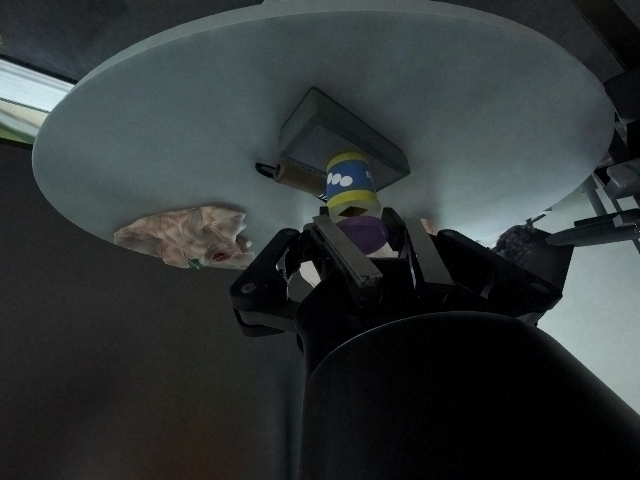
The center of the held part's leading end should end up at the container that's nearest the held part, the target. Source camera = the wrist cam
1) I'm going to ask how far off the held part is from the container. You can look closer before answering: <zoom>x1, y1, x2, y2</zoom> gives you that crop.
<zoom>310, 180, 410, 280</zoom>
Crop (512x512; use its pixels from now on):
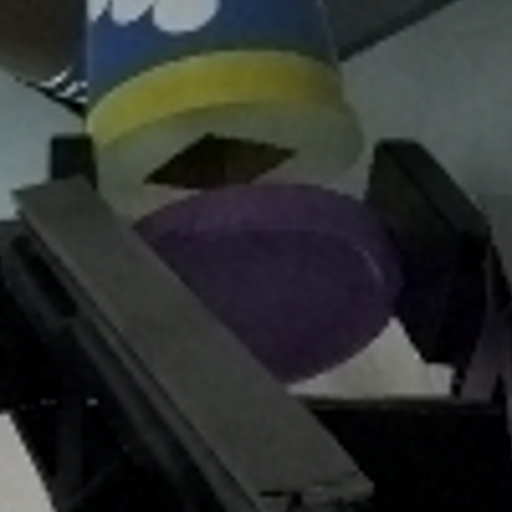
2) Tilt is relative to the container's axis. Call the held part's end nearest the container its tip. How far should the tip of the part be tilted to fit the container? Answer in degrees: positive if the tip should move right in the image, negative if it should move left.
+3°
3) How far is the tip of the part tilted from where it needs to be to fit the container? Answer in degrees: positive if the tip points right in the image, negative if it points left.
-3°
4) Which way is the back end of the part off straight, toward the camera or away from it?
Toward the camera, by 19°.
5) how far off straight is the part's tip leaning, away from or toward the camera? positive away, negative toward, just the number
+19°
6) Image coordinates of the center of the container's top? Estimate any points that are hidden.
(219, 168)
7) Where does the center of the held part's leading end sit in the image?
(236, 288)
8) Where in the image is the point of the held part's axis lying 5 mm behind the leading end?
(240, 313)
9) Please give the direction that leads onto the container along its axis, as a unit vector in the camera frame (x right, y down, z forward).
[-0.06, -0.96, 0.29]
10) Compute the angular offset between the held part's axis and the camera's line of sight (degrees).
55 degrees
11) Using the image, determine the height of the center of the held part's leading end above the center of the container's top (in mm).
22.0 mm
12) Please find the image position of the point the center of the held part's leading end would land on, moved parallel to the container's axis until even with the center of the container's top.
(220, 164)
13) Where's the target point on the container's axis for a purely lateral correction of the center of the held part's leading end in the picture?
(234, 291)
